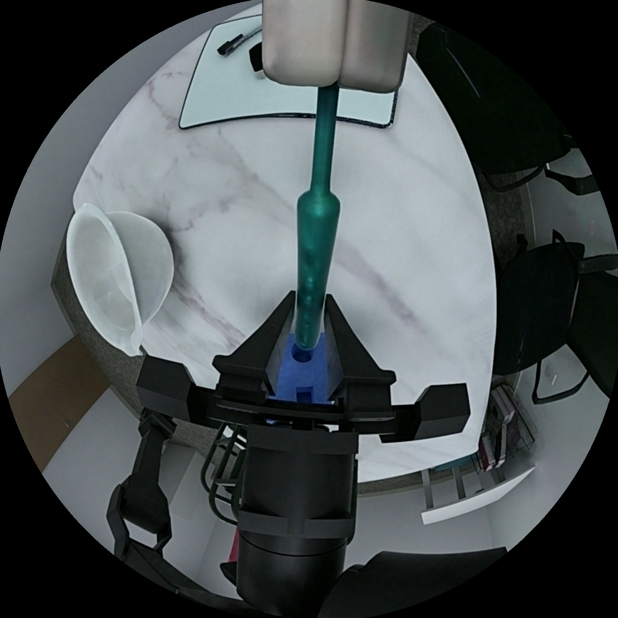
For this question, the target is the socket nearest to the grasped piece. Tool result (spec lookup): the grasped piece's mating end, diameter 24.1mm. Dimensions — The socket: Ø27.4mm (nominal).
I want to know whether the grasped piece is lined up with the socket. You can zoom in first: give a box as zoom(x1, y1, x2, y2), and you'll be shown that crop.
zoom(240, 280, 360, 400)
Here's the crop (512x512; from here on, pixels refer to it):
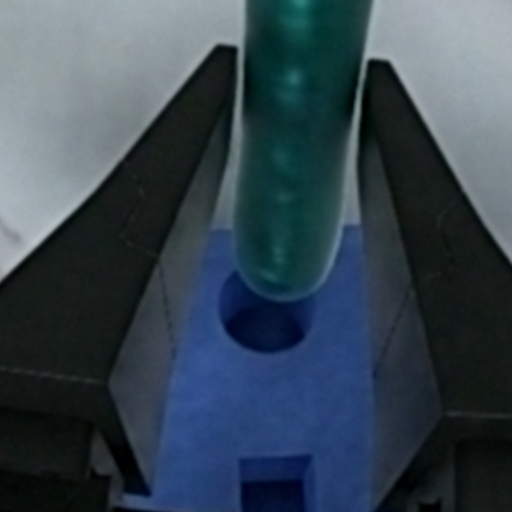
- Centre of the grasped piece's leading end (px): (283, 259)
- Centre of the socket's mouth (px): (266, 305)
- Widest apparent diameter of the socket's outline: 99 px
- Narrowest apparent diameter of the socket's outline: 92 px
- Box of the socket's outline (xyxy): [217, 260, 316, 353]
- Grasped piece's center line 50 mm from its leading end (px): (292, 151)
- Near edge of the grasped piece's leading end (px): (278, 303)
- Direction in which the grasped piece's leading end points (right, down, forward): [-0.05, 0.54, 0.84]
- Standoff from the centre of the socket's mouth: 39.5 mm
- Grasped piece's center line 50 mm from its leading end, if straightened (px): (297, 151)
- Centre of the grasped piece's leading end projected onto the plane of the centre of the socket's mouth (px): (275, 318)

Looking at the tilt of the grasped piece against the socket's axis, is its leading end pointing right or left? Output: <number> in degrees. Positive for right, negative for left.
0.9

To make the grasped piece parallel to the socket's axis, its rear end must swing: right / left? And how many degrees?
Right, 0.9°

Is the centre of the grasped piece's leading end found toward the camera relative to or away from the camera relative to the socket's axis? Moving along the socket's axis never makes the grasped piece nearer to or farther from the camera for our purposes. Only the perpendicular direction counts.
Toward

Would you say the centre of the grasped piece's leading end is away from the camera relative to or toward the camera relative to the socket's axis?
Toward
